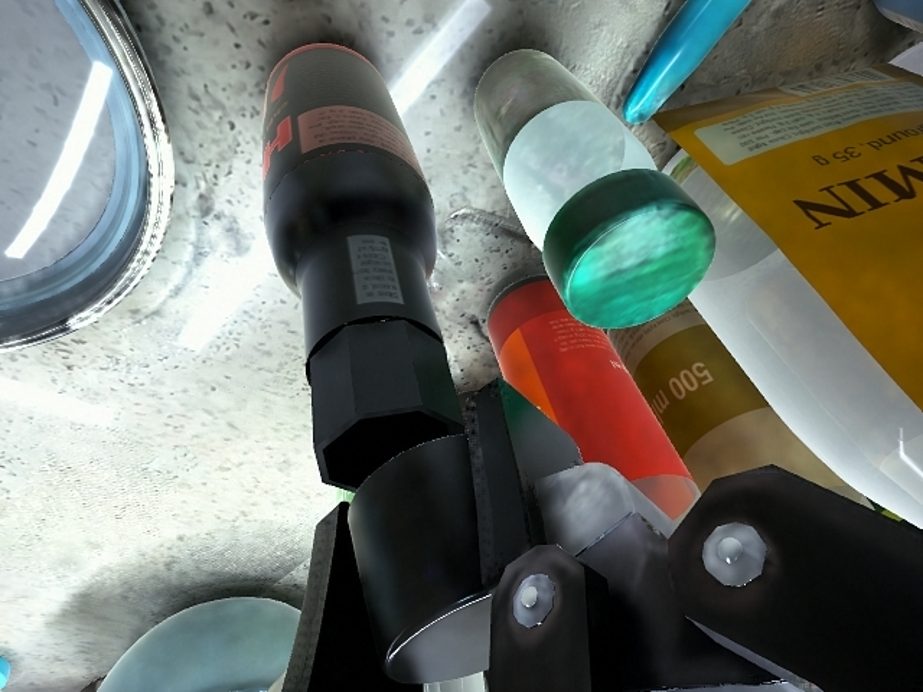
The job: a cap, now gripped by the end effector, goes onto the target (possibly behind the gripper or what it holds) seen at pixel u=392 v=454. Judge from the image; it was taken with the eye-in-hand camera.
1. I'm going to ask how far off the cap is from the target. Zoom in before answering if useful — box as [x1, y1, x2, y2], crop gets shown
[140, 242, 590, 692]
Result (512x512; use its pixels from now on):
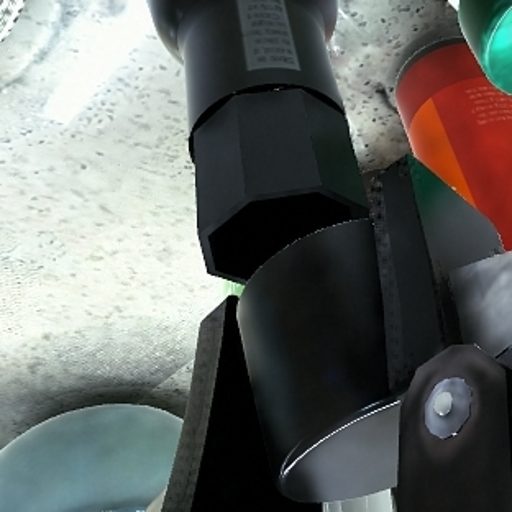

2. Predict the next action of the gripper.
Swing the cap's rear end 5 degrees left, pivoting on its leading end. Move the cap 7 mm left and 3 mm to the near side. Then slide it straight on.
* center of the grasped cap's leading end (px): [343, 287]
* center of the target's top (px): [287, 242]
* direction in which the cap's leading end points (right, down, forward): [-0.30, -0.66, 0.69]

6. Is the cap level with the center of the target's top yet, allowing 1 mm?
no
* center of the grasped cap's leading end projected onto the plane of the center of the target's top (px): [333, 242]
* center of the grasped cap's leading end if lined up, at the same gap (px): [294, 289]
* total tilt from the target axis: 5 degrees
